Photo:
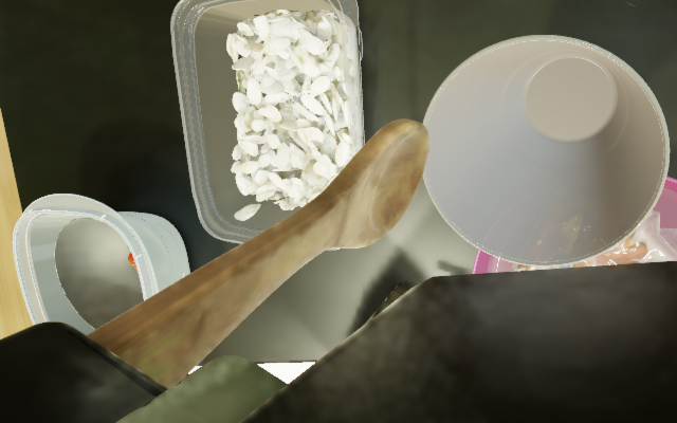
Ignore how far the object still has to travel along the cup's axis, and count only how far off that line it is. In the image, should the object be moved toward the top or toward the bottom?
Top

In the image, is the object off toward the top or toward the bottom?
Bottom

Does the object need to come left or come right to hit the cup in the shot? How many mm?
Right, 46.9 mm

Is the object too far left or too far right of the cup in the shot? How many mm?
Left, 46.9 mm

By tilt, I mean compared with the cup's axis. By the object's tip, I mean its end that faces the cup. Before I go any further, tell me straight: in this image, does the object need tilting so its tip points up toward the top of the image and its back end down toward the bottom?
Yes

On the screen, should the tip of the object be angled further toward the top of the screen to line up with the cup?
Yes

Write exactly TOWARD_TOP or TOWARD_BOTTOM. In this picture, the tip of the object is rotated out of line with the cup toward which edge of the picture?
TOWARD_BOTTOM

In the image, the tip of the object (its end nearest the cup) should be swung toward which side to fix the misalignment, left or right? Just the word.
right

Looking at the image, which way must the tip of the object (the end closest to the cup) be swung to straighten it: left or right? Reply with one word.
right

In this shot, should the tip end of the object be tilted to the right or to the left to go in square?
It should be tilted to the right.
